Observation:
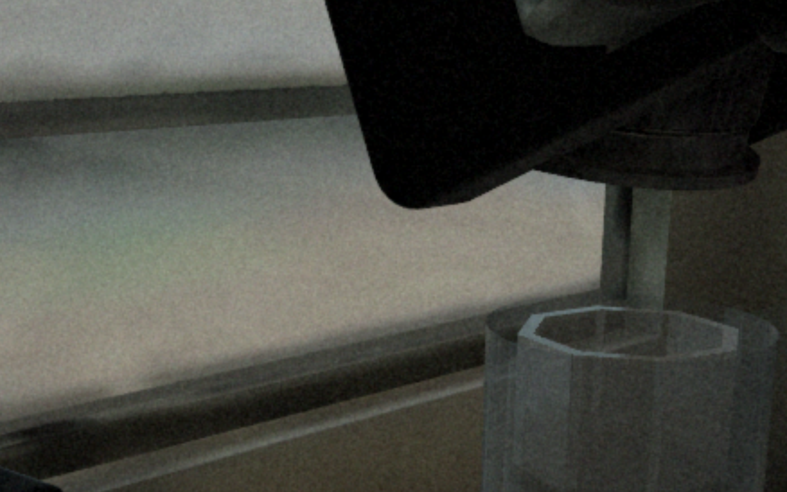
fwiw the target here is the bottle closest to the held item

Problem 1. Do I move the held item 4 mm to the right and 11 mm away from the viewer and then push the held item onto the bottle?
Not yet. Tilt the held item's upper end 8.4 degrees to the left and 6.4 degrees away from the viewer, pivoting on its lower end. Then make that move, and push it straight on.
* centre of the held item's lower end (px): (589, 147)
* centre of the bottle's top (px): (629, 331)
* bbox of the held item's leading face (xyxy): [428, 106, 754, 197]
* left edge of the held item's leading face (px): (428, 119)
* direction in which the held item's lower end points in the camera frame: [-0.13, 0.90, 0.41]
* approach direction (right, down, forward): [-0.01, 0.96, 0.29]
